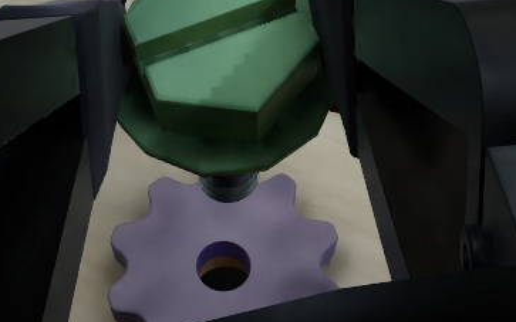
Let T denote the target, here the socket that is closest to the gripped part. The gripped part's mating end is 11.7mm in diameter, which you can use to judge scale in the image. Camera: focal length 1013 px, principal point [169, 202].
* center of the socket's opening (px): [223, 265]
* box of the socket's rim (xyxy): [196, 241, 250, 291]
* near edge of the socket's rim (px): [223, 291]
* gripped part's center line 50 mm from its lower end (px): [218, 54]
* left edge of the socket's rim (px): [196, 266]
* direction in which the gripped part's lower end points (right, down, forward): [0.08, 0.33, 0.94]
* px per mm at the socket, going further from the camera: 4.2
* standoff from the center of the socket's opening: 35 mm
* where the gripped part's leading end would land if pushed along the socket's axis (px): [227, 248]
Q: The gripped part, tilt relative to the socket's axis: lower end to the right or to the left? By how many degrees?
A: right, 1°
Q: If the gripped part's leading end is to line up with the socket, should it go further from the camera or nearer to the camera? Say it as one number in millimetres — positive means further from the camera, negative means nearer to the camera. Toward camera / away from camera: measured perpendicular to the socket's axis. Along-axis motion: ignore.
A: -4
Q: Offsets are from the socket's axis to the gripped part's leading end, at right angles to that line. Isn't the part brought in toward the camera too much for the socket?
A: No
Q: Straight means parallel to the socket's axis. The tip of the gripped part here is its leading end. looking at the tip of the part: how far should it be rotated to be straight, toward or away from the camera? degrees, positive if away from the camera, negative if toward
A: -6°
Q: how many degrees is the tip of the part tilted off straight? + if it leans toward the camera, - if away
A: -6°
